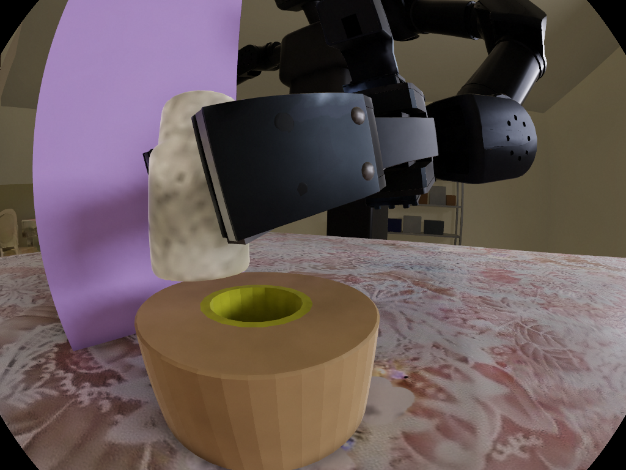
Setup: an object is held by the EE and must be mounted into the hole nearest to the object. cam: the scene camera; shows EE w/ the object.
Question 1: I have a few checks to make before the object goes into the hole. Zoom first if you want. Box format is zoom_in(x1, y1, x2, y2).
zoom_in(0, 80, 390, 470)
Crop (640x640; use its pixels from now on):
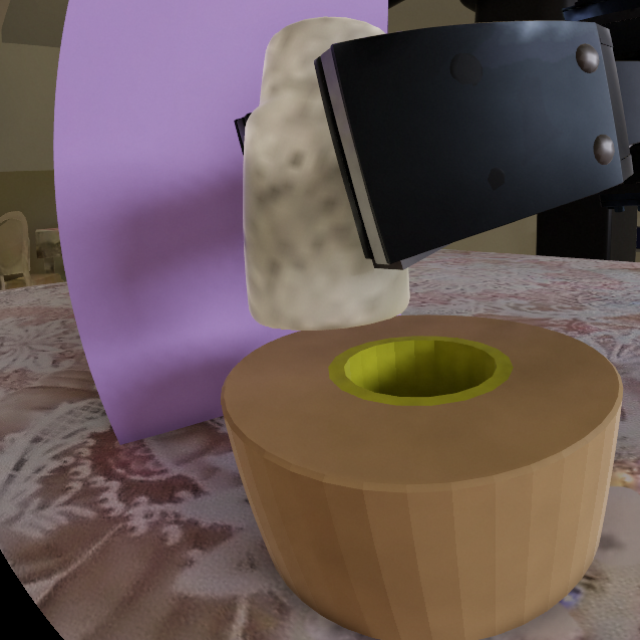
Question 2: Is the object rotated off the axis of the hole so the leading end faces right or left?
right
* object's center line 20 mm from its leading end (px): (324, 185)
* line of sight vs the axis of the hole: 68.5°
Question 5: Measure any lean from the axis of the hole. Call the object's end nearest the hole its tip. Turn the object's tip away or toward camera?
away
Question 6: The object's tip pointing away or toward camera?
toward
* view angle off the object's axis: 79.4°
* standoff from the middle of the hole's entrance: 13.2 mm
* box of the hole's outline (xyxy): [344, 340, 497, 397]
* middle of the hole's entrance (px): (420, 363)
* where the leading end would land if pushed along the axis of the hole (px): (337, 390)
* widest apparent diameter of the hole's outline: 152 px
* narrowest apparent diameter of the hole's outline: 57 px
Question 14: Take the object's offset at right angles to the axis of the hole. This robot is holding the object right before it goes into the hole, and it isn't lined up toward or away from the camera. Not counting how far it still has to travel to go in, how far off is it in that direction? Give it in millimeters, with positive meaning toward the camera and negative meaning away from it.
+10.6 mm
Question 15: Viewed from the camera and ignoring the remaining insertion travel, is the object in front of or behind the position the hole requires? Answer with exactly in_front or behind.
in_front
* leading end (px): (330, 314)
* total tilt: 3.9°
